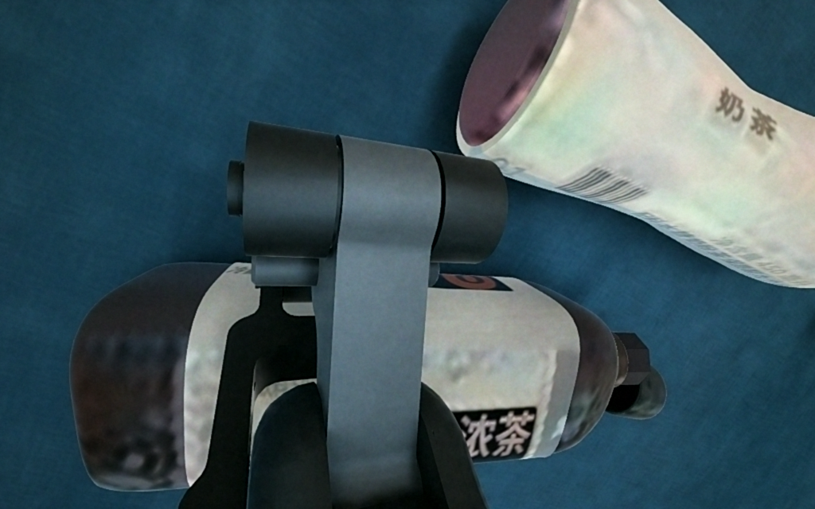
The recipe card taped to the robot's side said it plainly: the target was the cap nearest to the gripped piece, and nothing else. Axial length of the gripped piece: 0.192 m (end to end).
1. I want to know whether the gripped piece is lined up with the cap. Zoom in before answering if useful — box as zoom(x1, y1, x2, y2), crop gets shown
zoom(480, 189, 800, 509)
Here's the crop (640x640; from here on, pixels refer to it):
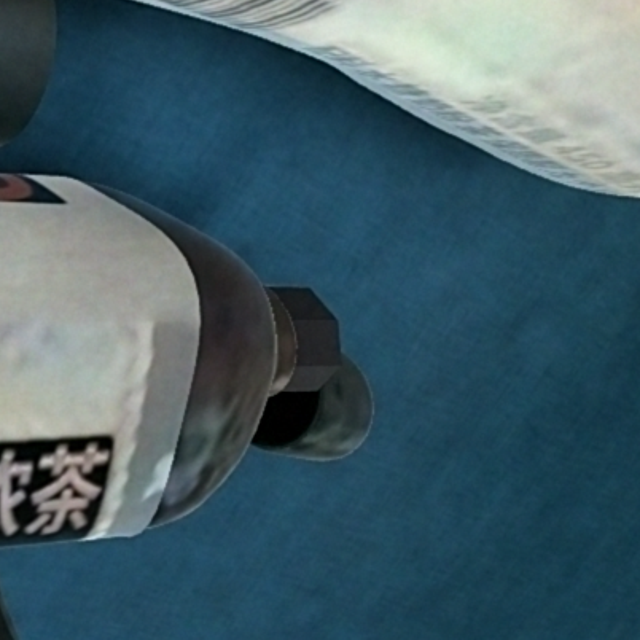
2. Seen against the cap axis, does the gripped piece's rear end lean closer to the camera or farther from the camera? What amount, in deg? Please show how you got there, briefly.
If it were straight, the gripped piece would be seen about 37° from end-on
It's seen about 44° from end-on
Its rear end leans 44 - 37 = 7° farther from the camera, so its leading end points closer to the camera
Answer: 7° farther
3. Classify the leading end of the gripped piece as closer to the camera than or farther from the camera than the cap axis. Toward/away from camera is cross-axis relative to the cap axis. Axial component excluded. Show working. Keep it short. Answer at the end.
Leading end at [295, 335], cap at [265, 386]
Gap along the axis ≈ 4.6 mm
Pushed straight in, it lands at [310, 339]
Its miss has a component of 36.1 px closer to the camera
Scale that way ≈ 4.26 px/mm
Offset = 36.1 / 4.26 = 8.5 mm
Answer: Closer
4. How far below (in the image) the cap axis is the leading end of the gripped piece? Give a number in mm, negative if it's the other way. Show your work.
Leading end at [295, 335], cap at [265, 386]
Gap along the axis ≈ 4.6 mm
Pushed straight in, it lands at [310, 339]
Its miss has a component of 56.9 px up in the image
Scale that way ≈ 4.47 px/mm
Offset = 56.9 / 4.47 = 12.7 mm
Answer: -12.7
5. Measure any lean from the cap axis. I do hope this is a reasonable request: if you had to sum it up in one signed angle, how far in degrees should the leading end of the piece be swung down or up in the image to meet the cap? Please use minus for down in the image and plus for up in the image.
-14°
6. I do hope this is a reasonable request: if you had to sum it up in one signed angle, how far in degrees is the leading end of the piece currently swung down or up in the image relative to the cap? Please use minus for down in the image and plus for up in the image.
+14°
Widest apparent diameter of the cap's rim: 112 px
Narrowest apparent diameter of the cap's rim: 95 px
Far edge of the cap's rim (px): [220, 371]
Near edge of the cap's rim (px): [317, 403]
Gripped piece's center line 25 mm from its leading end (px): [199, 336]
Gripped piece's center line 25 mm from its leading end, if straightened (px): [212, 310]
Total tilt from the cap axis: 15°
